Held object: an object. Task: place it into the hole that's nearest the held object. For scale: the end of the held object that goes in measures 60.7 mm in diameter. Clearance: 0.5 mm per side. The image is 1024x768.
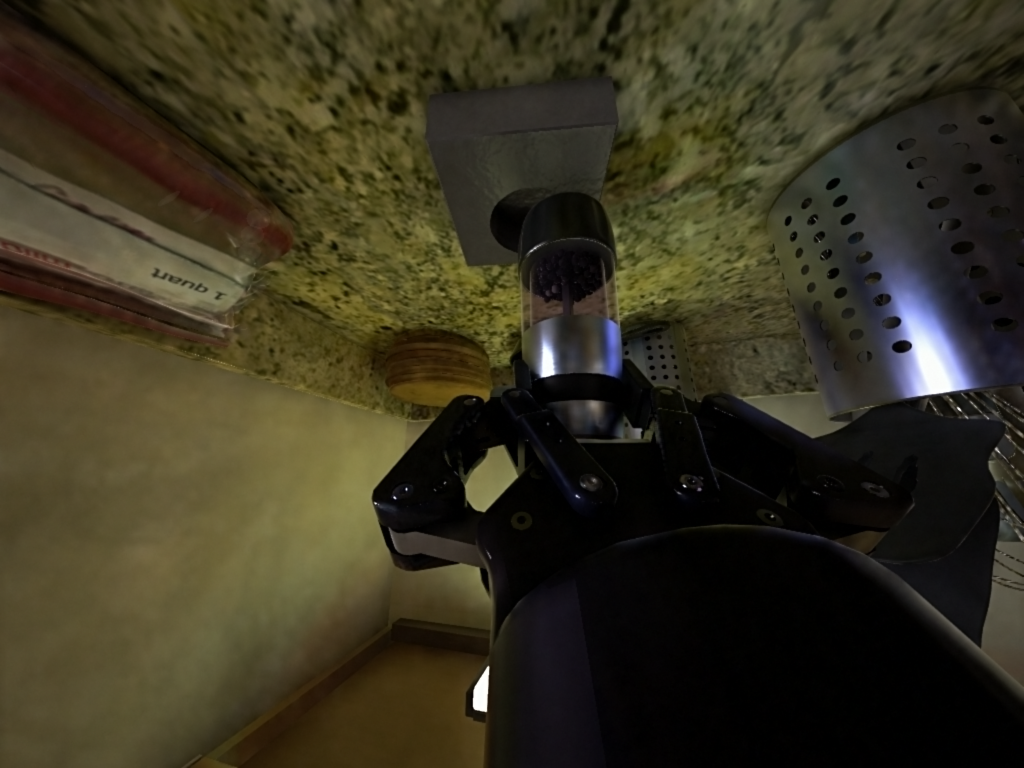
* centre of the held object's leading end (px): (563, 227)
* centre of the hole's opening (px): (530, 225)
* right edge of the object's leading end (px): (606, 222)
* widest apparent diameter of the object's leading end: 86 px
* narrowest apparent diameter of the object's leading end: 65 px
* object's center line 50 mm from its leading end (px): (567, 293)
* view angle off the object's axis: 46°
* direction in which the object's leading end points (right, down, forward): [0.01, -0.96, 0.29]
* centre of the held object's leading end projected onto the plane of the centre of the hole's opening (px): (561, 198)
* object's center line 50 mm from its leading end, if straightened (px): (568, 293)
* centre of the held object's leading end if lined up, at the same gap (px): (531, 252)
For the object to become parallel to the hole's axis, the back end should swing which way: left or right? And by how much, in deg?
right, 1°
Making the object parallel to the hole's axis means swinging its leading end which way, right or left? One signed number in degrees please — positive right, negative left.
-1
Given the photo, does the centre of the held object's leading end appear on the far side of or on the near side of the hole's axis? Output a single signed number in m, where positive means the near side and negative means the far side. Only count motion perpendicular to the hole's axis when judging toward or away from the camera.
0.0194
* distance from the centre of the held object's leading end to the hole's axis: 0.0298 m
